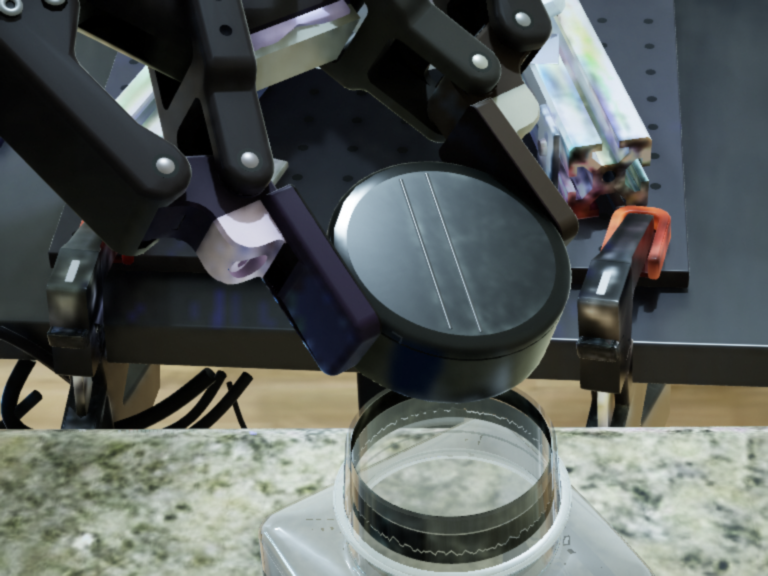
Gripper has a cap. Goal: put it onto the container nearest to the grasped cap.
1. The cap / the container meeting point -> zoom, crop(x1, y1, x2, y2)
crop(240, 136, 680, 576)
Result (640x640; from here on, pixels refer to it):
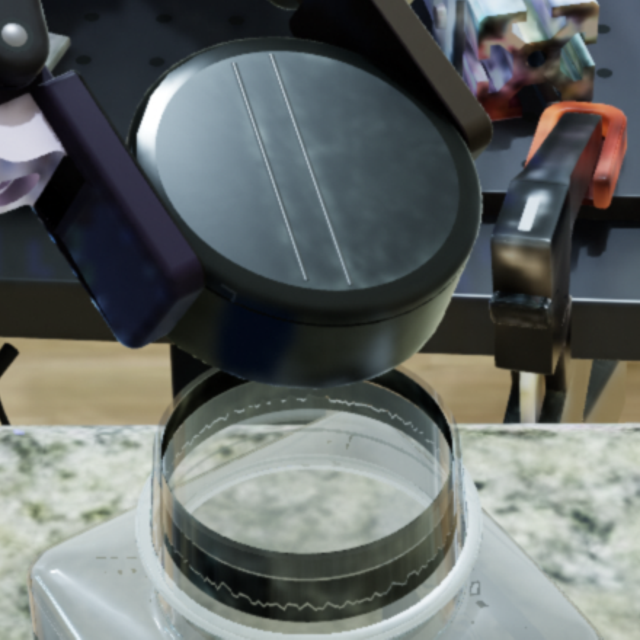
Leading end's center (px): (279, 247)
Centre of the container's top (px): (306, 447)
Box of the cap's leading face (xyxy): [105, 115, 449, 391]
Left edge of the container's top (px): (150, 451)
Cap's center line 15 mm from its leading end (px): (301, 186)
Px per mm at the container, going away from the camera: 4.5
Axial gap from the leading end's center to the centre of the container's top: 28.0 mm
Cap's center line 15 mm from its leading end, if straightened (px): (277, 172)
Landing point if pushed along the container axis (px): (284, 380)
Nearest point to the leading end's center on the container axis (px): (302, 313)
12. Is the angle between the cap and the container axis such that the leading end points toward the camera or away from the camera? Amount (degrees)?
Away, 11 deg
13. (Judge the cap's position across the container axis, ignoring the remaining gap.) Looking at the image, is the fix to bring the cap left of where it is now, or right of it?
The fix is to bring it right.
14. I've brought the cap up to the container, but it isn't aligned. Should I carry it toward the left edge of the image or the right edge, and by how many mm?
The right edge, 3.2 mm
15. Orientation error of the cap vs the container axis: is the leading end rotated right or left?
Left
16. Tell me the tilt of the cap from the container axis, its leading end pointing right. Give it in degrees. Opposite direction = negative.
-14
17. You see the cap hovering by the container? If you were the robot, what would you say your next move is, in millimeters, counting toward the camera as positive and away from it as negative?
+15.5 mm
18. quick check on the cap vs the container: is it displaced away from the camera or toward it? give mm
away from the camera, 15.5 mm
